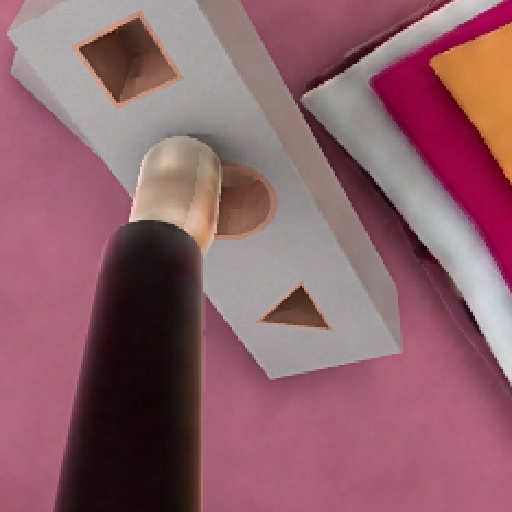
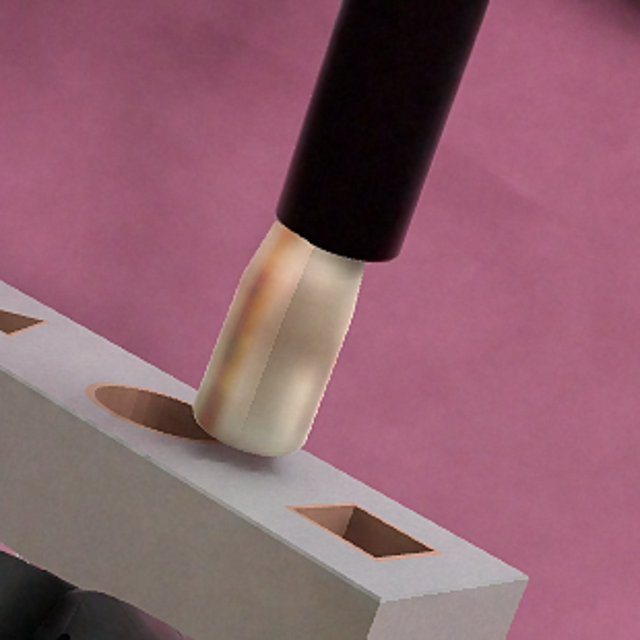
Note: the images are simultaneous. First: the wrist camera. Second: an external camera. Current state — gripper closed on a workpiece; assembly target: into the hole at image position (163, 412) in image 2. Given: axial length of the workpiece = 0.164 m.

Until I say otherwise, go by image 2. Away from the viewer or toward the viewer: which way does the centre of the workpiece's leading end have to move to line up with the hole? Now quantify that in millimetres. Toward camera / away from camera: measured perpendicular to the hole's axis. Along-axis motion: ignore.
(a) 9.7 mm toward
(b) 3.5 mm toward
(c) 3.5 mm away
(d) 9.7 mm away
d

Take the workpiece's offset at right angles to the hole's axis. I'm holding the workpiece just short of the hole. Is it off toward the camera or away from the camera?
It's off toward the camera.

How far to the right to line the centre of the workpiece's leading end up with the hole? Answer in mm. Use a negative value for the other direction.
-17.0
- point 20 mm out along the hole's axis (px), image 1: (216, 248)
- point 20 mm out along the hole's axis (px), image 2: (194, 320)
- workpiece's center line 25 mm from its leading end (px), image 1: (177, 215)

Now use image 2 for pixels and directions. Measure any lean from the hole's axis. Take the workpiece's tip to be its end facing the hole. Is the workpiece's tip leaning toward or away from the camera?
It's leaning away from the camera.

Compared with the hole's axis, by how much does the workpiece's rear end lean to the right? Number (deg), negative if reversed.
-0.9
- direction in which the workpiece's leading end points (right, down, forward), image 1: [0.10, -0.54, 0.83]
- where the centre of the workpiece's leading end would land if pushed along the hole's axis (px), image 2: (239, 451)
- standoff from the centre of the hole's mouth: 4.9 mm
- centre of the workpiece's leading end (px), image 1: (180, 170)
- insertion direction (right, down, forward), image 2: [-0.33, 0.92, 0.20]
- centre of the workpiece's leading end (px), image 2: (247, 429)
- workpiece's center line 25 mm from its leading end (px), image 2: (285, 317)
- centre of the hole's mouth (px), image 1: (222, 202)
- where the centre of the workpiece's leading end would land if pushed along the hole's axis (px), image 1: (183, 160)

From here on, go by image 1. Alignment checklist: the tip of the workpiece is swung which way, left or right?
left

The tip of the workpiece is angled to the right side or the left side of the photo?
It is angled to the left side.

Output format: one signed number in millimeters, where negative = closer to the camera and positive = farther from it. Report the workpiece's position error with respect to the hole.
-13.7

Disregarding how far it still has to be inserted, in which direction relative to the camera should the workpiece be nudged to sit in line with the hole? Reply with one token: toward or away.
away

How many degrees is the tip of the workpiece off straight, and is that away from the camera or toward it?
12.0°, away from the camera

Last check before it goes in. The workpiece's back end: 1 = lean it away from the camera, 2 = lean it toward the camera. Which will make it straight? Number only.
1
